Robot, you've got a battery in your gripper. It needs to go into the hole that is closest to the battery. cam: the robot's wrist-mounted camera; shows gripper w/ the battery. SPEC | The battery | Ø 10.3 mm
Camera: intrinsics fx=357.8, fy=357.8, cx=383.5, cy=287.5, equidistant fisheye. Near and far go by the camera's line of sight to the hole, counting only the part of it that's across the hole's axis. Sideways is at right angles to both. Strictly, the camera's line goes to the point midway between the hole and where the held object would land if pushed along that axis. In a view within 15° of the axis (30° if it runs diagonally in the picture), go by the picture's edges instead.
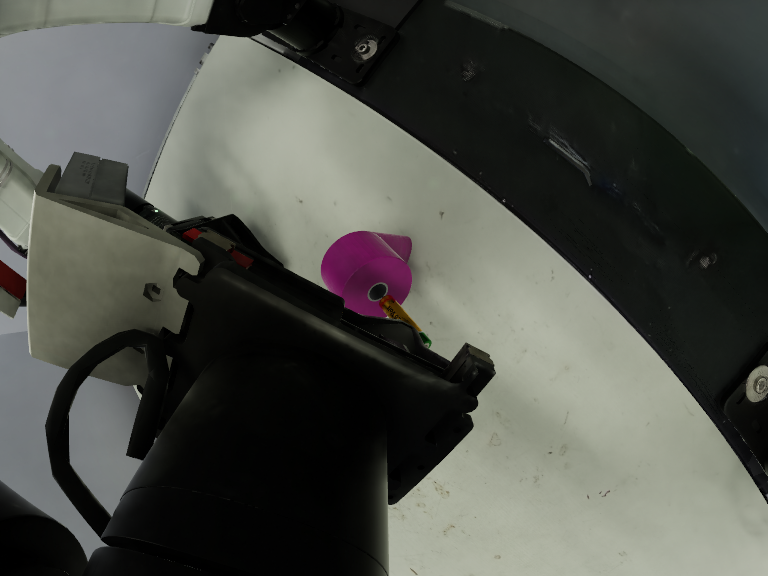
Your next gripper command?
Swing the battery's rear end 4° toward the viewer, pivoting on its leading end. Then slide it straight in.

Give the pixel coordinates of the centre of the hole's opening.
[377, 292]

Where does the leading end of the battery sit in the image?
[385, 300]

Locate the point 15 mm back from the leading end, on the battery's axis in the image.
[398, 316]

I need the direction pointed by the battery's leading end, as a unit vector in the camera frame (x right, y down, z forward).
[-0.50, -0.58, 0.64]

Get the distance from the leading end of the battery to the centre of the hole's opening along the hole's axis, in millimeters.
10.2 mm

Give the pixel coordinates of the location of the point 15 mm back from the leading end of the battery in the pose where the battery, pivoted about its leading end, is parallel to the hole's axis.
[397, 315]

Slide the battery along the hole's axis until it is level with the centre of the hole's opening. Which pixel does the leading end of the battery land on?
[378, 291]
